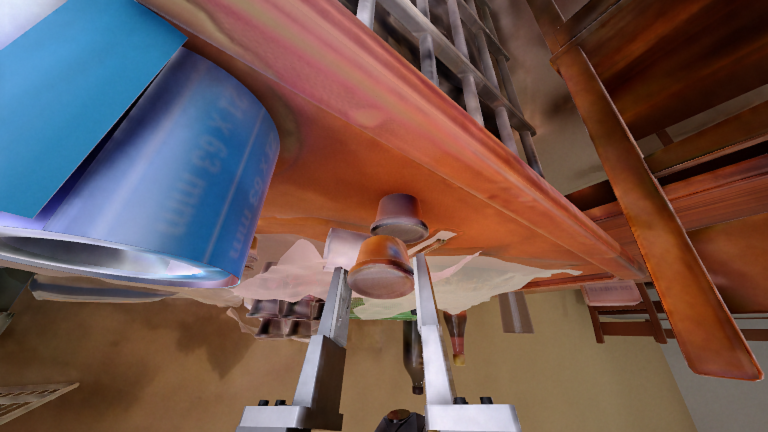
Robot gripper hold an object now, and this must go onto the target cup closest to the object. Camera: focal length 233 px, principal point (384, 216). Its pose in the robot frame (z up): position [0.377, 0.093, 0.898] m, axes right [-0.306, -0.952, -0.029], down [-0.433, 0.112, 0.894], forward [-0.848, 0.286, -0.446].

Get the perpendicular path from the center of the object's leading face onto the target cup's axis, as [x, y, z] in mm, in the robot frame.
[-8.7, -8.4, 0.0]
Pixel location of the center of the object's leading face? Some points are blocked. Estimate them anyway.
(383, 248)
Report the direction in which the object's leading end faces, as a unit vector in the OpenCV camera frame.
[0.03, -0.72, 0.69]
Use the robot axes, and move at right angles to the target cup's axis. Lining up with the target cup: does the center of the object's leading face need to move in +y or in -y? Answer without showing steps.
-y
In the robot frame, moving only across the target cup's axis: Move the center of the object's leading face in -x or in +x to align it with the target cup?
-x
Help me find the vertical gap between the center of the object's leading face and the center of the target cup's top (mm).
12.2 mm
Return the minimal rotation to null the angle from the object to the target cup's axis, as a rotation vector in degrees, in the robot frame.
[-5, -17, 0]
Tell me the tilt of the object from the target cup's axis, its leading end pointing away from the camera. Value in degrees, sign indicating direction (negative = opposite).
17
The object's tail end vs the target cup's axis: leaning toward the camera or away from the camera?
toward
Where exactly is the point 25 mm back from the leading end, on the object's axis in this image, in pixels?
(382, 283)
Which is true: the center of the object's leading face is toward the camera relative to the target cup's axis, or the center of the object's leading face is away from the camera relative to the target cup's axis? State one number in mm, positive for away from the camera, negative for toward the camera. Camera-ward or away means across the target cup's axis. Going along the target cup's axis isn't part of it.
-5.9
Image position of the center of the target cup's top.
(399, 235)
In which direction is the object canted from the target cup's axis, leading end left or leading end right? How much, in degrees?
0°
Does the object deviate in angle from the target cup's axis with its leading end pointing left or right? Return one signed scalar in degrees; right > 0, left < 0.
0
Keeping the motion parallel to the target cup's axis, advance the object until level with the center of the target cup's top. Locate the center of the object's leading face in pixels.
(384, 231)
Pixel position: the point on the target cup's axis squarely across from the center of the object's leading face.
(399, 251)
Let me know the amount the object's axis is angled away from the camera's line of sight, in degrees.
54°
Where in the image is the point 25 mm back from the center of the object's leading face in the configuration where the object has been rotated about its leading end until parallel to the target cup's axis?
(382, 287)
